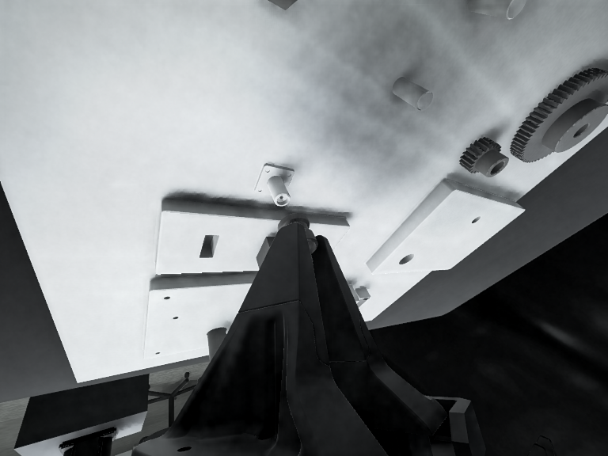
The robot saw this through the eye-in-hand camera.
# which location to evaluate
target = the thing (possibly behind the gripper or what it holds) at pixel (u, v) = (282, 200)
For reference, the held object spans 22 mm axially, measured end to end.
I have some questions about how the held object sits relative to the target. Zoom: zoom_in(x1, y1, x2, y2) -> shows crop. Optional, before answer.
zoom_in(250, 160, 350, 260)
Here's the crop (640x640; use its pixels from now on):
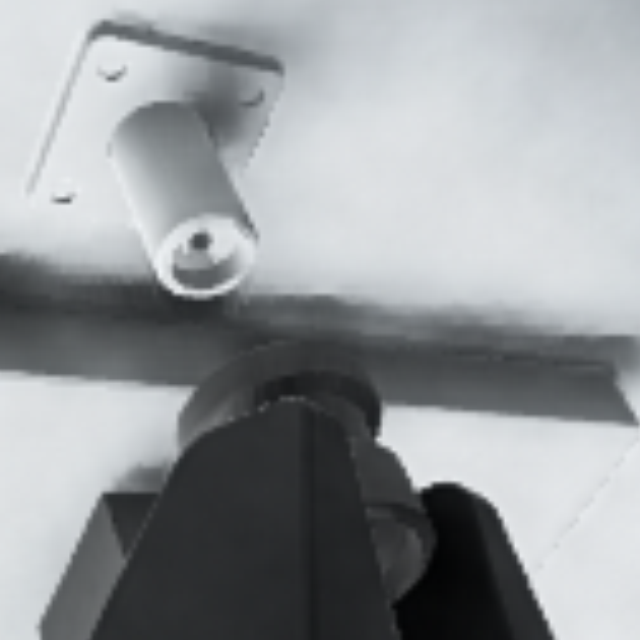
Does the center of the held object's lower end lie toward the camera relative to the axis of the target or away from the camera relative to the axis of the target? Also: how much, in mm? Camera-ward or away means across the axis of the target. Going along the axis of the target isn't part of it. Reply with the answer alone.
Away, 1.7 mm
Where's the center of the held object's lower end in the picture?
[273, 410]
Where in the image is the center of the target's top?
[209, 259]
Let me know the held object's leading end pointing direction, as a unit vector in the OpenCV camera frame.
[-0.33, -0.72, 0.61]
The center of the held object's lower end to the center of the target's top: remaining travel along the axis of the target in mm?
15.1 mm
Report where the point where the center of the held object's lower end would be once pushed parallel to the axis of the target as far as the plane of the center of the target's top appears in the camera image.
[212, 275]
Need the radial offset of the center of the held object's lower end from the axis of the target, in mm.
1.7 mm
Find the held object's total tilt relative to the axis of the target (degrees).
1.2 degrees
